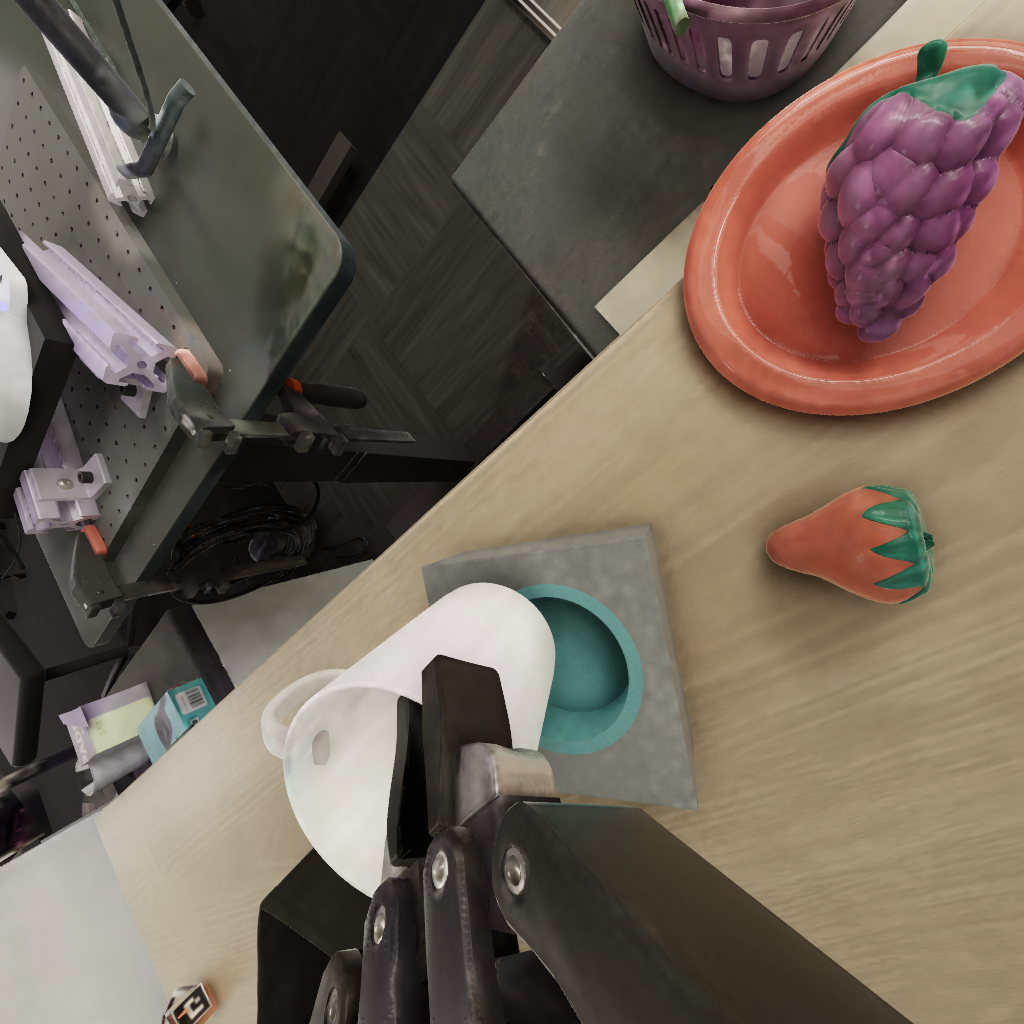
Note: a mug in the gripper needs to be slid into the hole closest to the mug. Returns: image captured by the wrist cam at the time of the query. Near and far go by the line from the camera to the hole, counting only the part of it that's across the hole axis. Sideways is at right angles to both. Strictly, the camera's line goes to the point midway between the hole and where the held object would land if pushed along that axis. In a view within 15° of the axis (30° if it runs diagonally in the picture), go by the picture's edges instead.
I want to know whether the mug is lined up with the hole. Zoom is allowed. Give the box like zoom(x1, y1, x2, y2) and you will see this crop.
zoom(330, 450, 680, 800)
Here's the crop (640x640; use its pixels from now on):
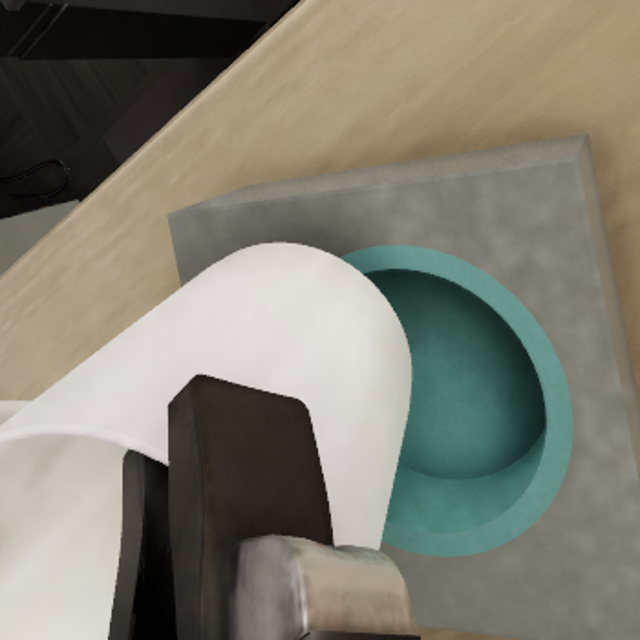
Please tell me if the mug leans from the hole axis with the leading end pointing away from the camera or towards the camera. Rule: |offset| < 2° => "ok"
ok
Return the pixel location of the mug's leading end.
(293,358)
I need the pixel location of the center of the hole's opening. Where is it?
(409,401)
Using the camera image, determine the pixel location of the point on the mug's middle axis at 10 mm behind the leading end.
(280,379)
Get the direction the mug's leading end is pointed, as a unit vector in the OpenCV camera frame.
[0.27, -0.20, 0.94]
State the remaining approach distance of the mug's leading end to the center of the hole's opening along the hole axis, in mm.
6.9 mm
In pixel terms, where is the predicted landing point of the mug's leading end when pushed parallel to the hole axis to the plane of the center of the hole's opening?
(304,347)
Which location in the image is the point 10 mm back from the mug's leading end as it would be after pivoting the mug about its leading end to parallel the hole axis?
(275,374)
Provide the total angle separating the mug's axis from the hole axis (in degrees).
10
